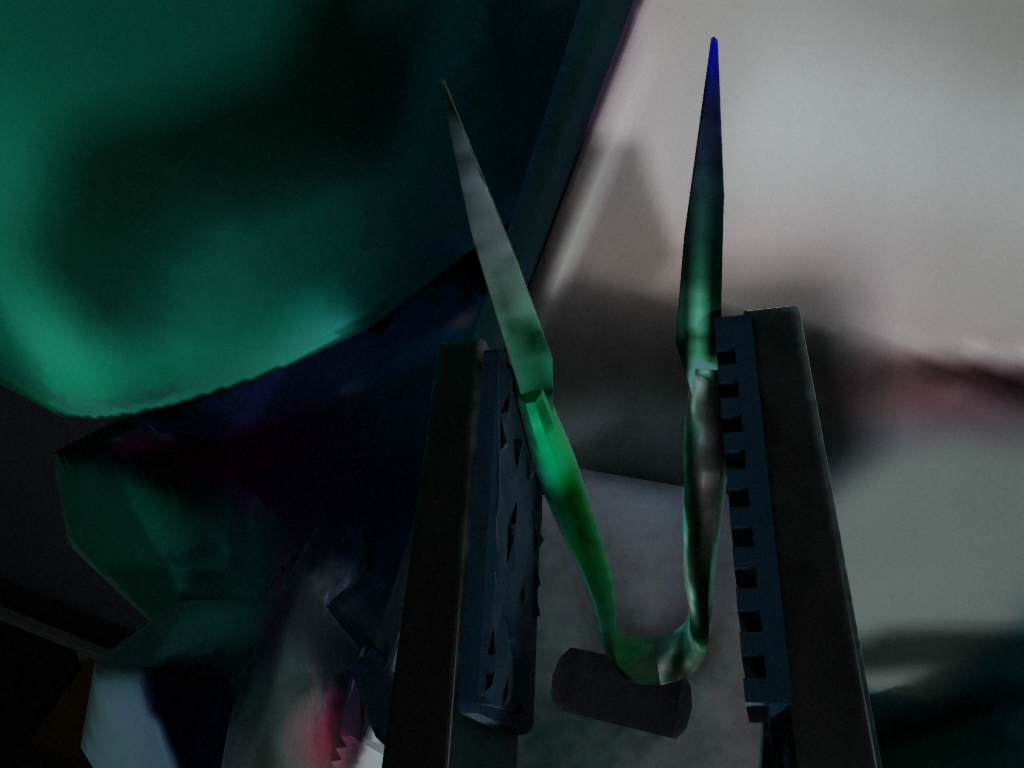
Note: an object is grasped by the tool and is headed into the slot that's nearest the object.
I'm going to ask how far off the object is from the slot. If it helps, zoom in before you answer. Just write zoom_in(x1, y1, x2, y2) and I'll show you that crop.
zoom_in(350, 328, 790, 768)
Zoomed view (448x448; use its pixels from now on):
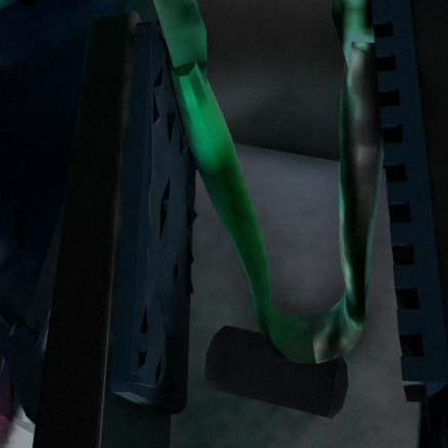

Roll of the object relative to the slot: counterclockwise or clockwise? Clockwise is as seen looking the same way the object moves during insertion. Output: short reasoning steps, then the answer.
Across its leading end, its midline runs from (291, 345) to (336, 339)
Matched to the slot, that would run from (291, 338) to (336, 346)
So it's rolled about 17° counterclockwise
Answer: Counterclockwise

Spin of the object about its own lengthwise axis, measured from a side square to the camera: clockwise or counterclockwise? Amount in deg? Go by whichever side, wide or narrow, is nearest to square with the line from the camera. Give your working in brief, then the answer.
Across its leading end, its midline runs from (291, 345) to (336, 339)
Square to the camera, that would run from (291, 344) to (336, 340)
So it's rolled about 2° counterclockwise
Answer: 2 degrees counterclockwise

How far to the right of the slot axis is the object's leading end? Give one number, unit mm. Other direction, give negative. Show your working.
Leading end at (314, 342), slot at (275, 369)
Gap along the axis ≈ 1.9 mm
Pushed straight in, it lands at (313, 347)
Its miss has a component of 34.6 px right
Scale that way ≈ 5.54 px/mm
Offset = 34.6 / 5.54 = 6.2 mm
Answer: 6.2

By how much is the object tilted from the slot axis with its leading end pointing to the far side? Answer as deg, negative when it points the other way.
2

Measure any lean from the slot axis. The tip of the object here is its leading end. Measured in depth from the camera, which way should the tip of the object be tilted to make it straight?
Toward the camera

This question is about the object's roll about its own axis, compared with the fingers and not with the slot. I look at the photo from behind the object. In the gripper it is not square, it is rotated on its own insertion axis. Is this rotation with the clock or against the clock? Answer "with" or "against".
against

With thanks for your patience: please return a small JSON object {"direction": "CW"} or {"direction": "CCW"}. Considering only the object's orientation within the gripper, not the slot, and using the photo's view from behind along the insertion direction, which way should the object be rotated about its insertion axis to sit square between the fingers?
{"direction": "CW"}

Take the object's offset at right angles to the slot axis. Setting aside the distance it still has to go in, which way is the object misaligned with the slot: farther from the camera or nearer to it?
Farther

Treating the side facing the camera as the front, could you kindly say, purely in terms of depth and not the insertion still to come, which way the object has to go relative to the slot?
Toward the front

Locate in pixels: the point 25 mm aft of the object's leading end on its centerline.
(303, 269)

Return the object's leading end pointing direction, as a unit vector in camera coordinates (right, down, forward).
[0.19, 0.72, 0.67]

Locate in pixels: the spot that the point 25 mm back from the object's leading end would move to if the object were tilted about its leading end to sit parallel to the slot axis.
(325, 267)

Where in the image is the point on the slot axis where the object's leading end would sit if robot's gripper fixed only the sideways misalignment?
(276, 364)
